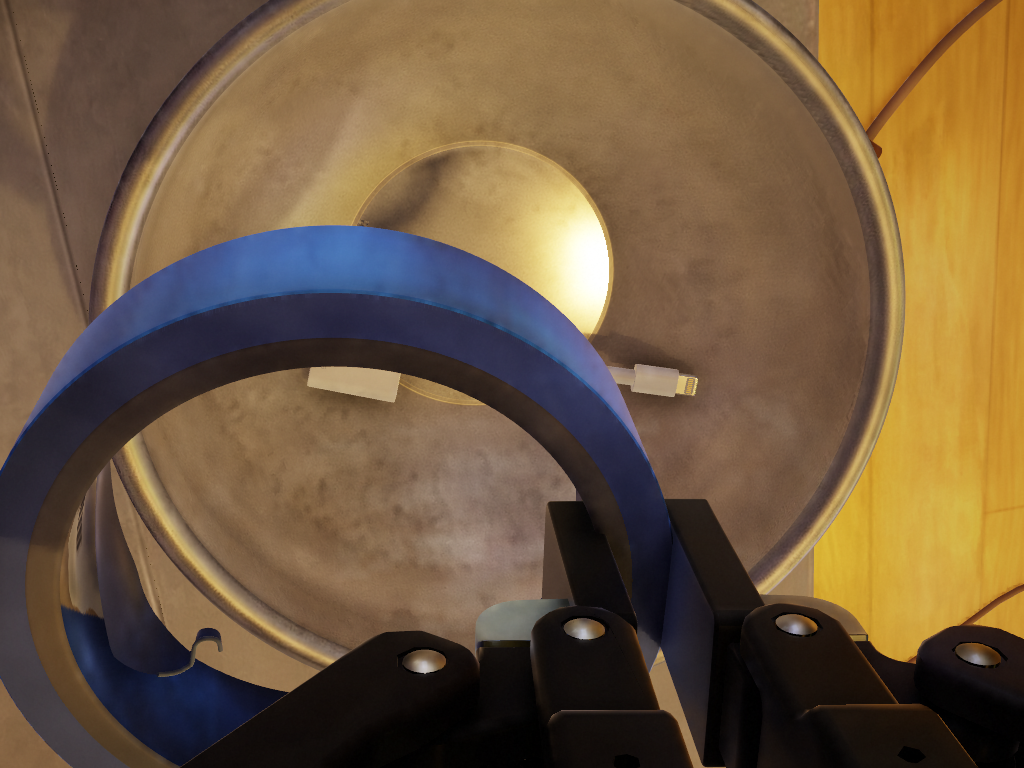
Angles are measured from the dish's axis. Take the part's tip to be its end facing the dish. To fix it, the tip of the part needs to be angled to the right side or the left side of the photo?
It needs to be angled to the left side.
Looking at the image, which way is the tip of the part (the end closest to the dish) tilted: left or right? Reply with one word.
right
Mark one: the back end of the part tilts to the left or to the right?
left
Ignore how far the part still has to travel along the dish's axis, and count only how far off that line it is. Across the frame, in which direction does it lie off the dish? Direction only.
left
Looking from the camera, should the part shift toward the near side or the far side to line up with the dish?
Far side
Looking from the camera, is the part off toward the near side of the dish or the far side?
Near side
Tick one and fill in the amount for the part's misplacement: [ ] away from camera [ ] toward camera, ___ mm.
Toward camera, 20 mm
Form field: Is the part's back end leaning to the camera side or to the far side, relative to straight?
The back end leans 5° to the far side.
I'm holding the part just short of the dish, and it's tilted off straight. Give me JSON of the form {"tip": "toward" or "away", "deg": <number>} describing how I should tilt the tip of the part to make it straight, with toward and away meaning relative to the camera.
{"tip": "away", "deg": 5}
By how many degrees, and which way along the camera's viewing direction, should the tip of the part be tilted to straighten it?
5° away from the camera
